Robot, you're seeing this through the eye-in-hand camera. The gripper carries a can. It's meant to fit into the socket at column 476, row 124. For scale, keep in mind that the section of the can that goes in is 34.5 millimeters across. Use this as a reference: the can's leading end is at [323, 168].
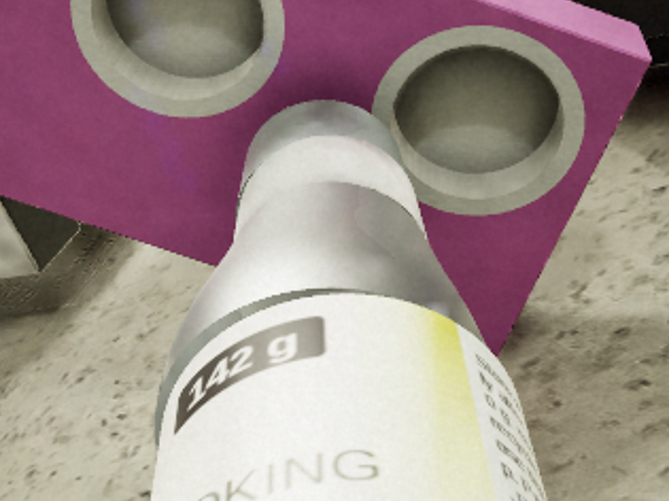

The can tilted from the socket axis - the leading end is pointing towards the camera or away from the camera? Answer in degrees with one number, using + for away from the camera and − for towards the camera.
+0.7

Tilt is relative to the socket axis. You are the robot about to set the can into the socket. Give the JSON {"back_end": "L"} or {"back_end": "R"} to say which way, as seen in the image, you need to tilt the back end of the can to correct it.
{"back_end": "L"}

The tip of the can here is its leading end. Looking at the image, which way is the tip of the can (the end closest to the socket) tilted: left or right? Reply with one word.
left

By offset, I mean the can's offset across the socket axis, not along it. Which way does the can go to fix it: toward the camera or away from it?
Toward the camera, 8.3 mm.

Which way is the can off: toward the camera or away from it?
Away from the camera, 8.3 mm.

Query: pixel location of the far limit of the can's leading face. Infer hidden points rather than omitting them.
[321, 236]

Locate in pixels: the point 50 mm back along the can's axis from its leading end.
[331, 295]

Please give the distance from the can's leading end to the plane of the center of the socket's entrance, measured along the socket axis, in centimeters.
0.94 cm

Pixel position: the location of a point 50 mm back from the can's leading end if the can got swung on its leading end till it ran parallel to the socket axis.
[298, 296]

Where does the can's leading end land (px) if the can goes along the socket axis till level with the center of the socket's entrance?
[327, 149]

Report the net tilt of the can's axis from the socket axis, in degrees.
6.7°
